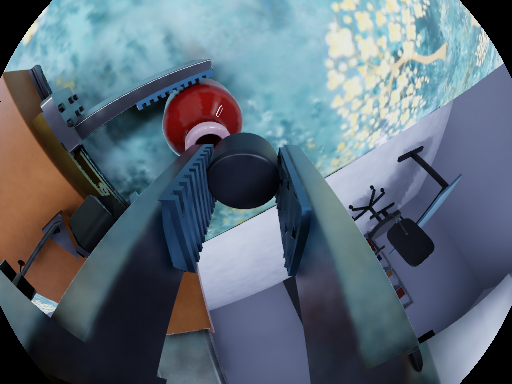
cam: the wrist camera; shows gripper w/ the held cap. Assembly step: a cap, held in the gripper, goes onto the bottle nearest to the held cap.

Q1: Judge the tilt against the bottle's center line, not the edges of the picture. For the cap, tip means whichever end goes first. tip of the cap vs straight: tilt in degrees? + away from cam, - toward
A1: +9.2°

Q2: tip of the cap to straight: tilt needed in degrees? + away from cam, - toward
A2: -9.2°

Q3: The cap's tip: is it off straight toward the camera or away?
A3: Away, by 9.2°.

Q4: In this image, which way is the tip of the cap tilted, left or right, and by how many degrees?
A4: Right, 18.3 degrees

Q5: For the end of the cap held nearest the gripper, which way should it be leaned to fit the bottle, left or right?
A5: right

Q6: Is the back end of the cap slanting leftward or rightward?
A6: It slants leftward.

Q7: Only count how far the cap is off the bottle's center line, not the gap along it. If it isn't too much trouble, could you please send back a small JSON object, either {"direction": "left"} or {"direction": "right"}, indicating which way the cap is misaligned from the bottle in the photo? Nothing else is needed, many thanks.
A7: {"direction": "right"}

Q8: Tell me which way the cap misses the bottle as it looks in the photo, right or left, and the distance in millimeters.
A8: Right, 11.5 millimeters

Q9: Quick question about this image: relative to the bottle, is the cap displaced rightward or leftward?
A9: It's displaced rightward.
